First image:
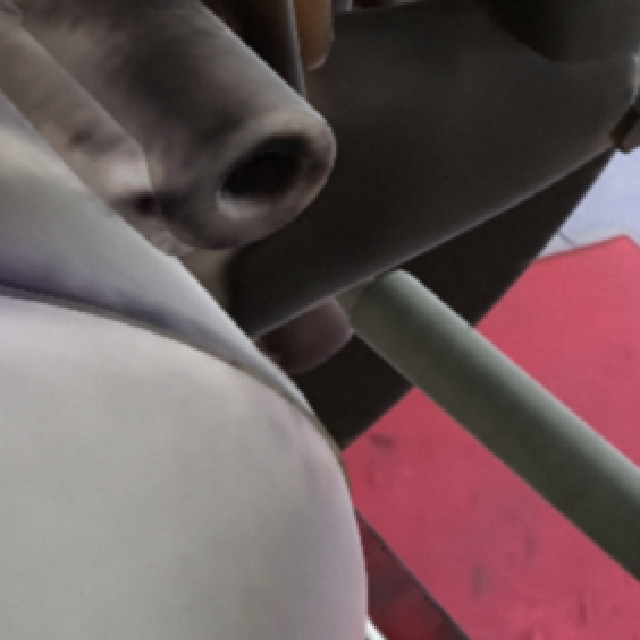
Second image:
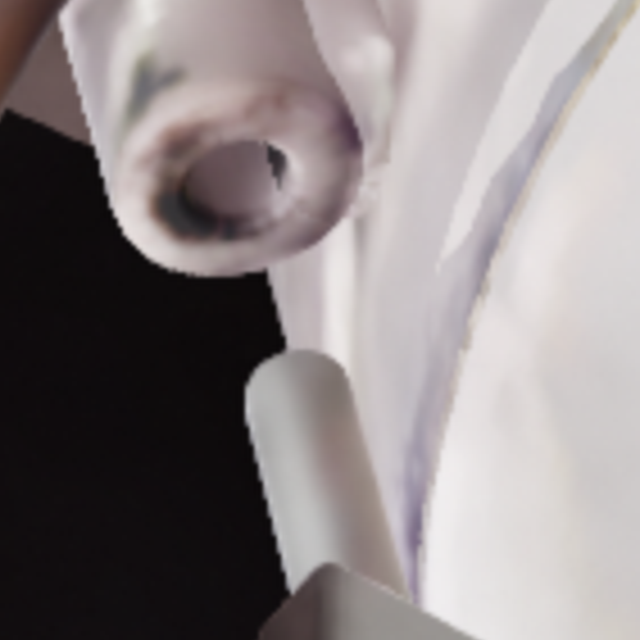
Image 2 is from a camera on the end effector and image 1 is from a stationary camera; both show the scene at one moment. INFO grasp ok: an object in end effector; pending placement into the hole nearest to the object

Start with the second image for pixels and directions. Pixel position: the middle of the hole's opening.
[241, 187]
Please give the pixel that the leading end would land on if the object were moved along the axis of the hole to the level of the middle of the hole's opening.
[237, 189]
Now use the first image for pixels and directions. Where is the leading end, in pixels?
[374, 295]
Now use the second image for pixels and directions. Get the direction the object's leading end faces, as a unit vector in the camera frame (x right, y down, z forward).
[-0.14, -0.71, 0.69]
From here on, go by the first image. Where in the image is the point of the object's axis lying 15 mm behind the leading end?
[510, 412]
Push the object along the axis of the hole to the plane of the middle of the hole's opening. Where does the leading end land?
[260, 181]
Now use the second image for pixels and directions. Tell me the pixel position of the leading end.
[295, 385]
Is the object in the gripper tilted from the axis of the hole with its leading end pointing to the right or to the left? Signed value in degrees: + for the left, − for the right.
-1
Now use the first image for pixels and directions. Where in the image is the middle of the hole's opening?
[259, 184]
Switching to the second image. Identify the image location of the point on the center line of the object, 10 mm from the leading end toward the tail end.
[326, 502]
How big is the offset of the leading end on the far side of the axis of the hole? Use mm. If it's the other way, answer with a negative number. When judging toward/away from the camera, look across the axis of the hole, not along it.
0
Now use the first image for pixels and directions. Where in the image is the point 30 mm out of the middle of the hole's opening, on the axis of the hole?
[485, 411]
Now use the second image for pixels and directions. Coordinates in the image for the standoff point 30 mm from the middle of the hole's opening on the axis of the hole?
[354, 571]
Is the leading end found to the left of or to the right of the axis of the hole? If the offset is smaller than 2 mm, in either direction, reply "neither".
neither
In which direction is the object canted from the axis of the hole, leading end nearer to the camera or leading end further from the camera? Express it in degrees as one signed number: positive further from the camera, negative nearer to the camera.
7
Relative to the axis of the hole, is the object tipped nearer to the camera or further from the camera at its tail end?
Nearer
